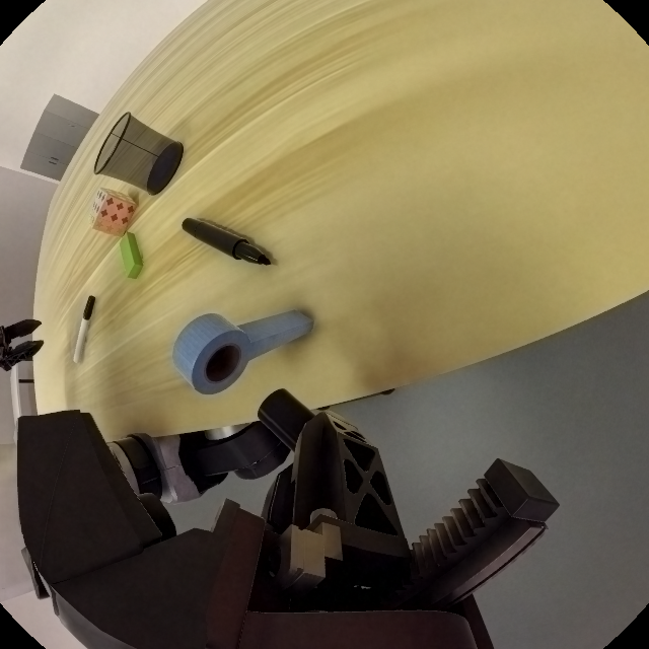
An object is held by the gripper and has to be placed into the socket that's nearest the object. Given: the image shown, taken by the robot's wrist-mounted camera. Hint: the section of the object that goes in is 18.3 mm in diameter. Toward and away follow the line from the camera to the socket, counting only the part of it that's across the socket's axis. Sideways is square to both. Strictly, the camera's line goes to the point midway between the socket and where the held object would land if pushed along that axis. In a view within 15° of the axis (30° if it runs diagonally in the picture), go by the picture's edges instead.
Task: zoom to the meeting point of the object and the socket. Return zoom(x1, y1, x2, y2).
zoom(160, 300, 320, 460)
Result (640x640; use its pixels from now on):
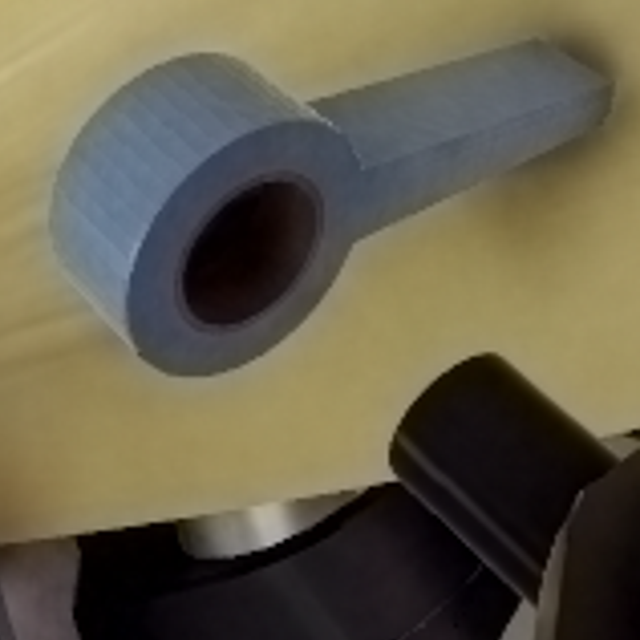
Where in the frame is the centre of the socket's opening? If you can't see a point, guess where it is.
(252, 255)
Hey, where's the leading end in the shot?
(447, 414)
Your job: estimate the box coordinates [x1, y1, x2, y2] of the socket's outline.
[182, 180, 316, 325]
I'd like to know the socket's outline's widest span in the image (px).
168 px
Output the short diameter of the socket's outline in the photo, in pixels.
103 px
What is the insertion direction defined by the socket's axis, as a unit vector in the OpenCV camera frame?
[-0.78, -0.45, 0.43]
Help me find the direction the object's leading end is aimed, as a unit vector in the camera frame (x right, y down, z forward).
[-0.74, -0.50, 0.45]
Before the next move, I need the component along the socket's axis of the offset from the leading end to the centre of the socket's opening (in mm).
33.8 mm
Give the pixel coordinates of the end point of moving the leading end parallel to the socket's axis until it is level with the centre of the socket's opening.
(260, 257)
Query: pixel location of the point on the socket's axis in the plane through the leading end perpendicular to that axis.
(439, 413)
